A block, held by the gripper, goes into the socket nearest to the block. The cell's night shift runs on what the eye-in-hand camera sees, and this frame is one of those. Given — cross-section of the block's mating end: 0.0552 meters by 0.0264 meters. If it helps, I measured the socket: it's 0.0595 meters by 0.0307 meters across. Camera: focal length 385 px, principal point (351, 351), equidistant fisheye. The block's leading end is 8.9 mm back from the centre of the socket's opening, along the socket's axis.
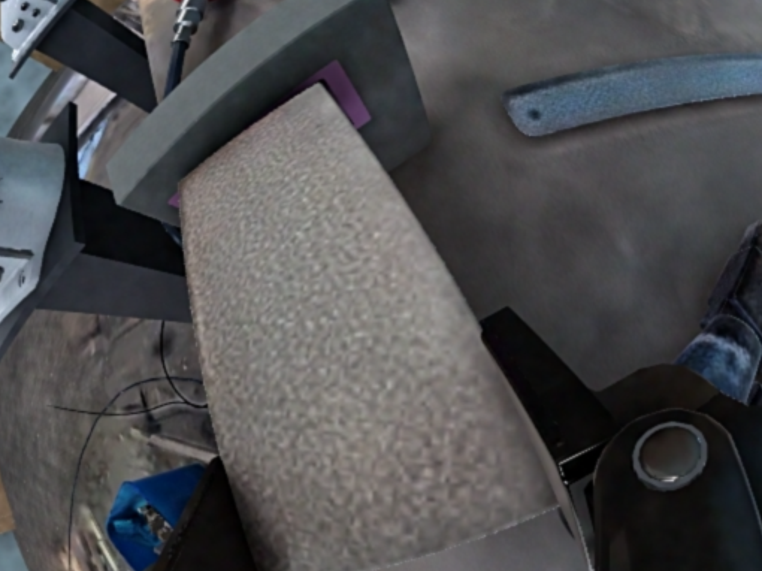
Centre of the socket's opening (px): (273, 153)
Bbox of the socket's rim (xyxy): [186, 76, 354, 217]
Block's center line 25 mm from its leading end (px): (282, 205)
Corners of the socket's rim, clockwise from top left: (186, 192), (323, 76), (354, 124), (236, 217)
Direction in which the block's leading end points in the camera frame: [-0.31, -0.87, 0.39]
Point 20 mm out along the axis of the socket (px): (298, 189)
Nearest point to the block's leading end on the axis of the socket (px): (284, 168)
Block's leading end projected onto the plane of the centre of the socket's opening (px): (256, 140)
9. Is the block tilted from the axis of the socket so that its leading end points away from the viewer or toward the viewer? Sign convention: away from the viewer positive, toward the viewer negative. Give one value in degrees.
14
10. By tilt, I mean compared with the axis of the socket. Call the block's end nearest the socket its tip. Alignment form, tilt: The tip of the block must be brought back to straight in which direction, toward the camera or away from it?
The tip must be brought back 14° toward the camera.
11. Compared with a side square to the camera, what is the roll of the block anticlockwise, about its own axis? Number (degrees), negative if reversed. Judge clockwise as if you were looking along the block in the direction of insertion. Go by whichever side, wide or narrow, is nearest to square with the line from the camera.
21
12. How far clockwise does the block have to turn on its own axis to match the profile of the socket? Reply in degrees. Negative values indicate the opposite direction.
-1
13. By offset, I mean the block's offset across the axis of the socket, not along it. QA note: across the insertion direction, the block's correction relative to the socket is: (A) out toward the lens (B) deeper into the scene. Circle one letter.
B
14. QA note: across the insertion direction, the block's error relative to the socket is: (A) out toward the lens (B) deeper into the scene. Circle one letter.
A
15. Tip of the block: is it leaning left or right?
Right.
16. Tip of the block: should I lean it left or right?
Left.
